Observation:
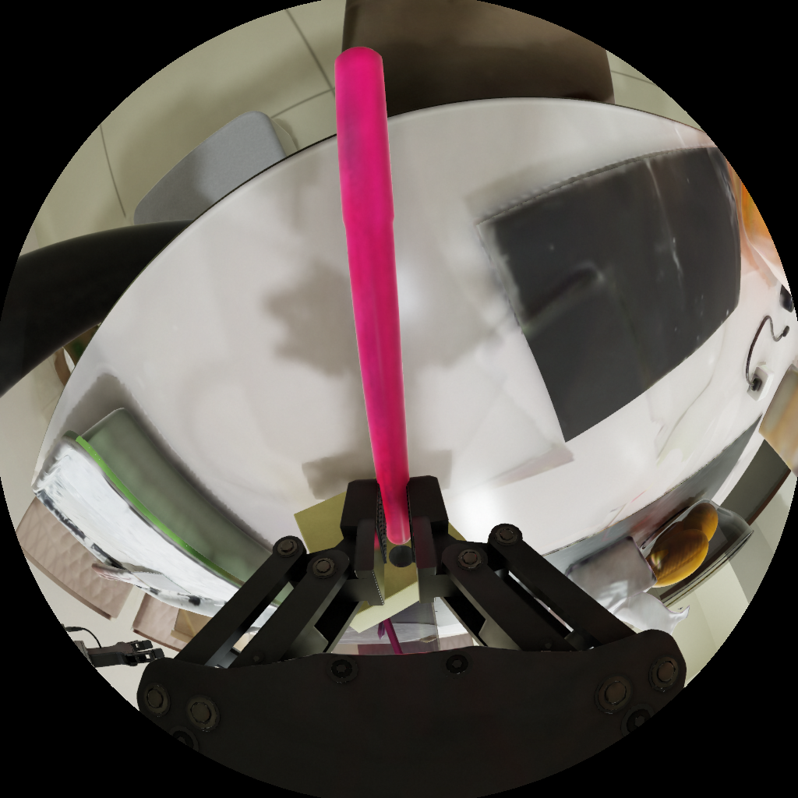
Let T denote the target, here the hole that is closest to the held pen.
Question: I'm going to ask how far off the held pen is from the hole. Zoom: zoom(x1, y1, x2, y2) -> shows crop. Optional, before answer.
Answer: zoom(330, 440, 480, 590)
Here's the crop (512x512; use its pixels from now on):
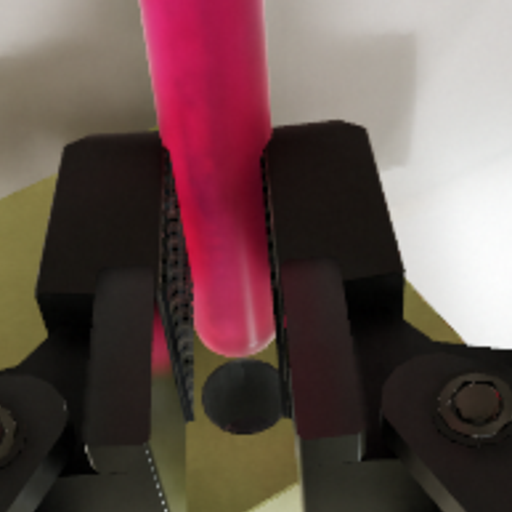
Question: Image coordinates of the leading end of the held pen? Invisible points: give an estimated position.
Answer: (238, 330)
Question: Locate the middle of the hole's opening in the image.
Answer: (245, 395)
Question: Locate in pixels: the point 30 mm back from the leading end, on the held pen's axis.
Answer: (214, 121)
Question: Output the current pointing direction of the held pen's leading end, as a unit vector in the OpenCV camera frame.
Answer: [0.06, 0.88, 0.48]
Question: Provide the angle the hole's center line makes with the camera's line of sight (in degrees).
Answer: 24°
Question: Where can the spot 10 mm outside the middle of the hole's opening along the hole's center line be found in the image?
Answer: (240, 361)
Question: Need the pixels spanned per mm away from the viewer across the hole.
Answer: 7.1
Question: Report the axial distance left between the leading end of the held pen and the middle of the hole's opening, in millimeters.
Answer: 25.3 mm
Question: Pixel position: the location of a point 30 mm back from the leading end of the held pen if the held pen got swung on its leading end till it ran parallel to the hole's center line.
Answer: (215, 147)
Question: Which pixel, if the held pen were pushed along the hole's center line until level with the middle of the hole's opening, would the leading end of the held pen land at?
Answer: (250, 423)
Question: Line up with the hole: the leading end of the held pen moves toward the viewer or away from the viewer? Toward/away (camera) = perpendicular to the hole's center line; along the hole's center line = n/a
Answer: away
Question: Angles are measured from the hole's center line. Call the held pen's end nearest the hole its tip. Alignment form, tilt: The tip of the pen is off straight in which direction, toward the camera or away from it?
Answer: The tip is off straight by 5° toward the camera.
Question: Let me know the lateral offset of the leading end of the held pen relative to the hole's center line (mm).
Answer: 3.9 mm
